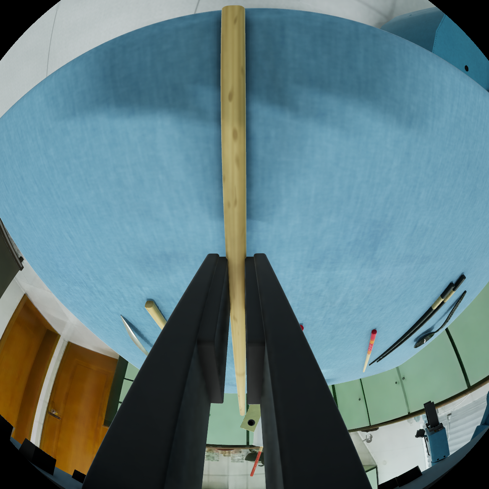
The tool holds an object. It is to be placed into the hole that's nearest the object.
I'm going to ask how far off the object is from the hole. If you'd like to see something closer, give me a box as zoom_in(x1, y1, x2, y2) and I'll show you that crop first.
zoom_in(180, 370, 280, 470)
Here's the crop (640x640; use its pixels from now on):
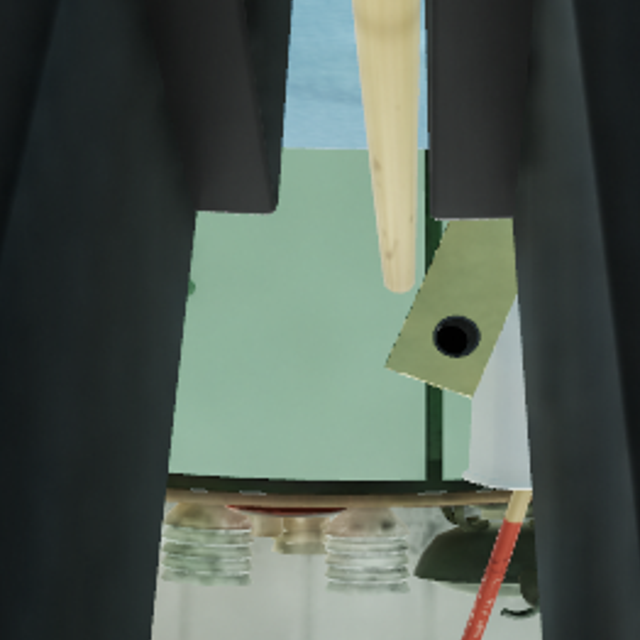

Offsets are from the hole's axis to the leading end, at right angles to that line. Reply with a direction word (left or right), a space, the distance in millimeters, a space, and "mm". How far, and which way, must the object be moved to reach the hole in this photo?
right 8.0 mm

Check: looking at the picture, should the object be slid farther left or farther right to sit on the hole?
Farther right

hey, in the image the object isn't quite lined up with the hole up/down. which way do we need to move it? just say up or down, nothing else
down

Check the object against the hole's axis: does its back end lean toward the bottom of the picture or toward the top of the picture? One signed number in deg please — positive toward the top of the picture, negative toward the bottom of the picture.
16

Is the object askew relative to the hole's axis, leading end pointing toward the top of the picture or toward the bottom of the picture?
Down

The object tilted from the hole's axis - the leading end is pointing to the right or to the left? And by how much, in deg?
0 degrees
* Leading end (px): (399, 281)
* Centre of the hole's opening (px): (456, 336)
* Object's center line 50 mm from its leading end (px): (392, 125)
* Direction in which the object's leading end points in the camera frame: [0.01, 0.91, 0.42]
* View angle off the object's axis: 19 degrees
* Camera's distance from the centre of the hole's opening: 22.2 cm
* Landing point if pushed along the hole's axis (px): (401, 293)
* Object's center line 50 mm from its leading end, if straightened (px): (394, 250)
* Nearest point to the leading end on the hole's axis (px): (463, 331)
